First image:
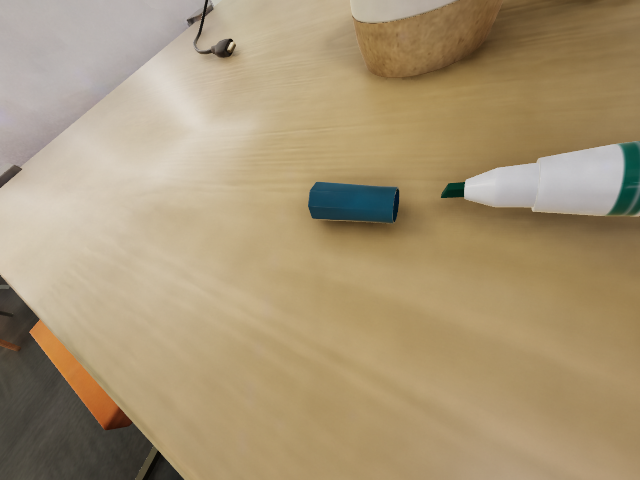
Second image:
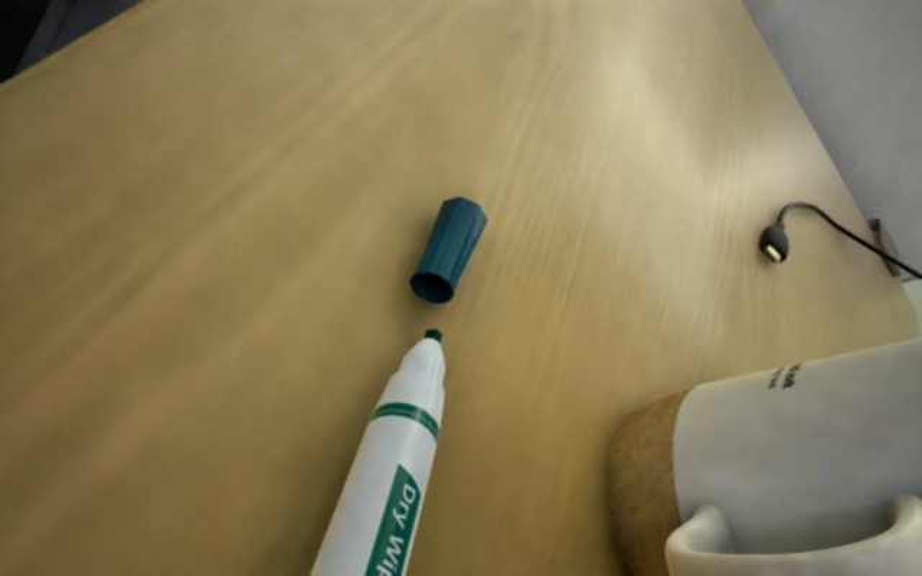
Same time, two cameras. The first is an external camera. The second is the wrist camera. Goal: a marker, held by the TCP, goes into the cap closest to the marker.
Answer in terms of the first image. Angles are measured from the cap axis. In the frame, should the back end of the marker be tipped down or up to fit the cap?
down
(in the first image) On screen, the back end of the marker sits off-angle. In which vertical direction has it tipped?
Up
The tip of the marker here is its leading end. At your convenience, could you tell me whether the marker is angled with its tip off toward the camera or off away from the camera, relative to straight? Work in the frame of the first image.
Away
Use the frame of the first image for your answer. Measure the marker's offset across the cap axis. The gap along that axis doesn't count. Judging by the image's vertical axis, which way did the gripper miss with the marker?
Up
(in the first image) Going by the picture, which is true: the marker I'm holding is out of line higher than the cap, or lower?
higher
